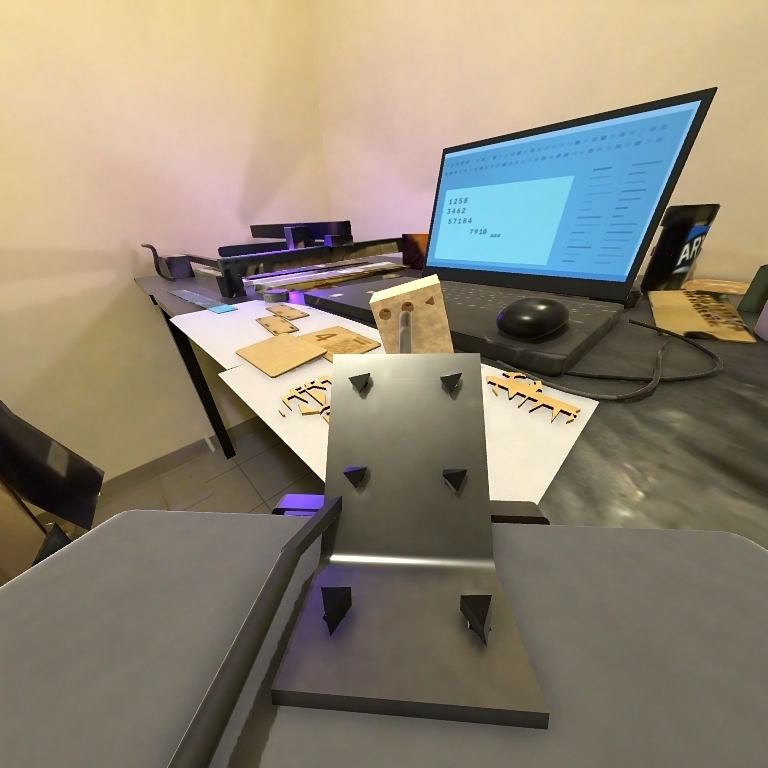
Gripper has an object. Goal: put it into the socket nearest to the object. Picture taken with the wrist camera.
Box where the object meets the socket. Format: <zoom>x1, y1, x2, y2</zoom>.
<zoom>360, 270, 460, 370</zoom>
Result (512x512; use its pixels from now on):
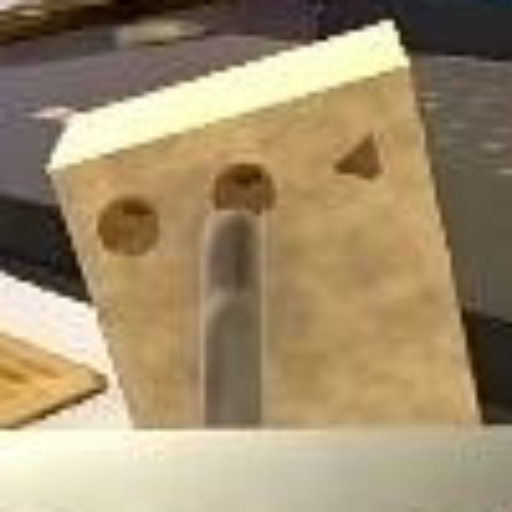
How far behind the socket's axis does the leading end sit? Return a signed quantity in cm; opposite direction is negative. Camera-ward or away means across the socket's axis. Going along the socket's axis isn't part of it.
0.11
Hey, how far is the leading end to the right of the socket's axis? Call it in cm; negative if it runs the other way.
-0.13
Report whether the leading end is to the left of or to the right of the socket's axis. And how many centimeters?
left, 0.13 cm
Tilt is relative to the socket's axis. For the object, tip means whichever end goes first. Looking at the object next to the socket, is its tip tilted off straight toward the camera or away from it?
Its tip is tilted off toward the camera.
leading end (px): (233, 229)
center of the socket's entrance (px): (243, 195)
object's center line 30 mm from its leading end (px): (233, 408)
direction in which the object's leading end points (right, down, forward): [0.04, -0.86, 0.51]
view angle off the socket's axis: 15°
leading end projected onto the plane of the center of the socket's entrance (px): (234, 202)
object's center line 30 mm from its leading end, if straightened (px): (229, 305)
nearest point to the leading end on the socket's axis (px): (243, 221)
